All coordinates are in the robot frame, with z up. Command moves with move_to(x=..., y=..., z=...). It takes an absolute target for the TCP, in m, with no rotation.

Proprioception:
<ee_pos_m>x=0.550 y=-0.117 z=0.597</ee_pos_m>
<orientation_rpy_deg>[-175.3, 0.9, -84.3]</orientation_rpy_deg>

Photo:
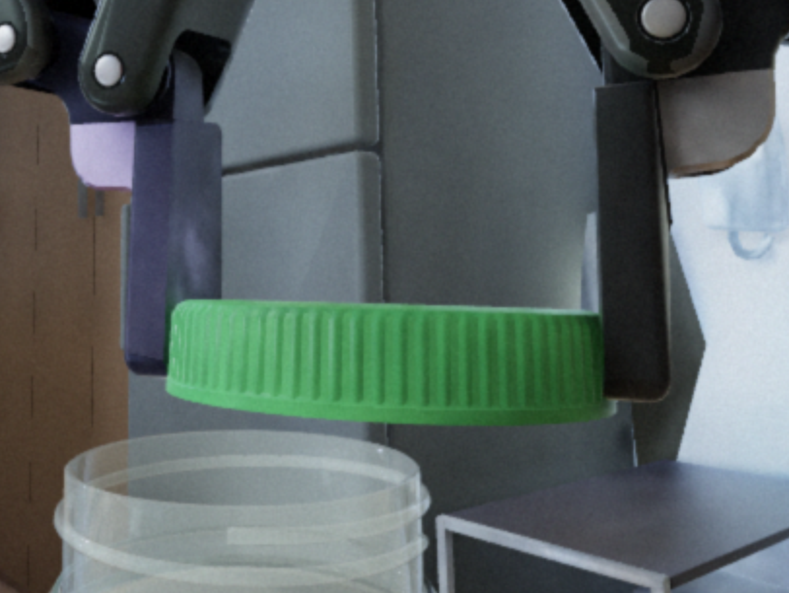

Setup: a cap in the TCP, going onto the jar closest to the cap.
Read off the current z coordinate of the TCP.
0.597 m
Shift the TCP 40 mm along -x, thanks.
move_to(x=0.510, y=-0.117, z=0.597)
